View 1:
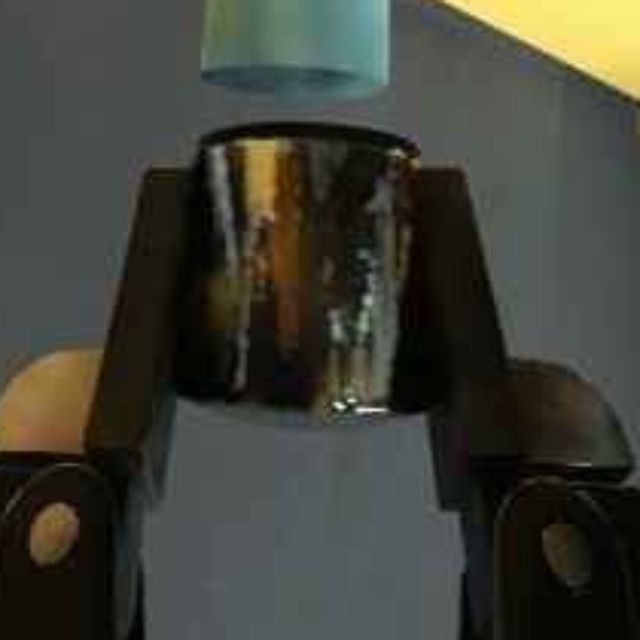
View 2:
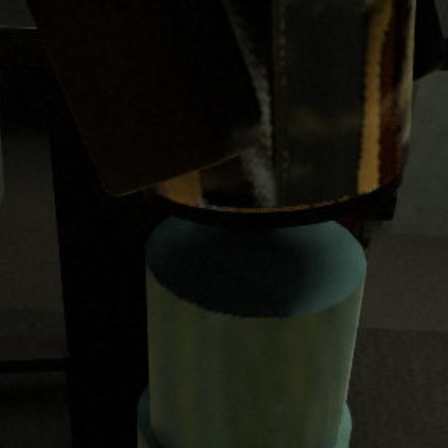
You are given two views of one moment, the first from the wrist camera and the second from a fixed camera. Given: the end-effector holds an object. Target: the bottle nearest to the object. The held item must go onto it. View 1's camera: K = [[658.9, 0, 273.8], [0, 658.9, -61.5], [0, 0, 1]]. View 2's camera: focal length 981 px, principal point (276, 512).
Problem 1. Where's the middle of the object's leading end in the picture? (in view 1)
(307, 150)
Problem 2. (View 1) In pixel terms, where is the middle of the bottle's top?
(293, 84)
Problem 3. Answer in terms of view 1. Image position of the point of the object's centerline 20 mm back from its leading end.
(302, 288)
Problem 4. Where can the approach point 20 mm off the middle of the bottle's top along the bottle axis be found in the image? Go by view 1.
(287, 211)
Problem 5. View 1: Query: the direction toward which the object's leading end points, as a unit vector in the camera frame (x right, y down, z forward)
[0.06, -0.85, 0.52]
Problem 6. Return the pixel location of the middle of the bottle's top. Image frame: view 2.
(256, 252)
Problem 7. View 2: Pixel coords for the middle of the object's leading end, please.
(272, 176)
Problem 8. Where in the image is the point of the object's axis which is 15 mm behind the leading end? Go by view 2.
(265, 61)
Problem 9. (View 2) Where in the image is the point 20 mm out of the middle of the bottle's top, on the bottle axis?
(266, 116)
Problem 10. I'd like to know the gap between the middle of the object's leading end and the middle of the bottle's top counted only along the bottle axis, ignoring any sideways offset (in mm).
10.6
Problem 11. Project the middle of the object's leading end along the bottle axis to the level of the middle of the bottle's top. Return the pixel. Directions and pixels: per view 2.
(266, 244)
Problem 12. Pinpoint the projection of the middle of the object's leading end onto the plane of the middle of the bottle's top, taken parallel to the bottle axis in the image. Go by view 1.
(309, 85)
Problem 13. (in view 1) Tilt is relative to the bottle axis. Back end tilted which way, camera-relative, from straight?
Toward the camera.
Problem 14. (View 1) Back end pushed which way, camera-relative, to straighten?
Away from the camera.
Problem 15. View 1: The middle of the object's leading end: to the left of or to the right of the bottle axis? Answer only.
right
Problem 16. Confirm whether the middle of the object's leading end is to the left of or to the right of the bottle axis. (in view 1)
right
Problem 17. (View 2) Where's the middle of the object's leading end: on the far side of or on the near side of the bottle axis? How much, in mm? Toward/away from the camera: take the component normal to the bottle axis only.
2.4 mm to the far side
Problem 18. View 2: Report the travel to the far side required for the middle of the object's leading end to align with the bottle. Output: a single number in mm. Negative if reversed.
-2.4
